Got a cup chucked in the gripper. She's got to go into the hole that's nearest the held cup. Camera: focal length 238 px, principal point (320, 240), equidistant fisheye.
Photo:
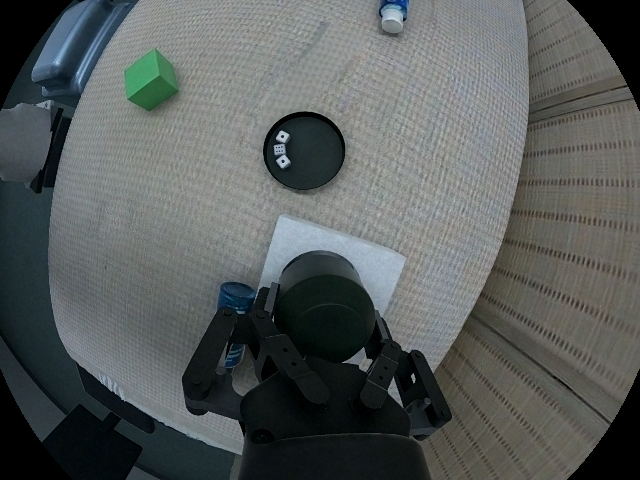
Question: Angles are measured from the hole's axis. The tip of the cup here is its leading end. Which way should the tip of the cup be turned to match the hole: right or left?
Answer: Right
